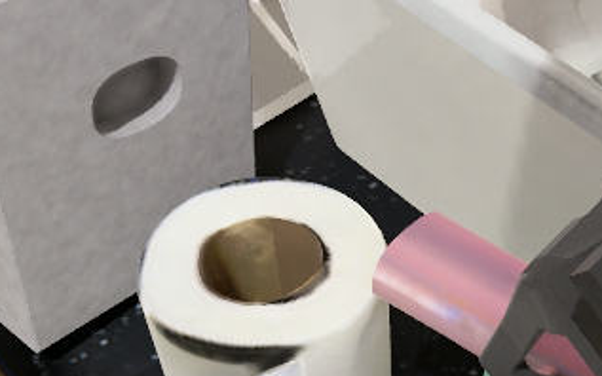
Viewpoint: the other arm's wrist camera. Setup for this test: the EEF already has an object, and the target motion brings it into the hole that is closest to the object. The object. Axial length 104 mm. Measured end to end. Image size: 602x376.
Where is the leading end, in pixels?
(407, 253)

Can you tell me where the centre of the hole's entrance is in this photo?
(138, 97)

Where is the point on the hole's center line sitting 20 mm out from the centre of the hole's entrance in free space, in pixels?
(176, 121)

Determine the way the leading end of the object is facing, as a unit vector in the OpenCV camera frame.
[-0.80, -0.48, 0.36]

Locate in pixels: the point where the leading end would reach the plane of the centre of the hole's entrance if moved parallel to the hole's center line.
(139, 84)

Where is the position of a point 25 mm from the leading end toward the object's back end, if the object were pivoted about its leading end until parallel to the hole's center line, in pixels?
(472, 294)

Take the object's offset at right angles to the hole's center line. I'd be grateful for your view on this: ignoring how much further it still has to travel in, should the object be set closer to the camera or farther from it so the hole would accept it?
farther

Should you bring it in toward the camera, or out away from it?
Out away from it

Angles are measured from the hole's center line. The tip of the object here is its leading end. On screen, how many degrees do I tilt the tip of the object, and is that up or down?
2°, up

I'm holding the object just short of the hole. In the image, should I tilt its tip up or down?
Up

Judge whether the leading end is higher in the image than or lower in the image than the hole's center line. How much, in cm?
0.4 cm higher

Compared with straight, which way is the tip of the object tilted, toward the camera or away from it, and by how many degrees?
Toward the camera, 3°

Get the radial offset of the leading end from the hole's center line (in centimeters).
0.5
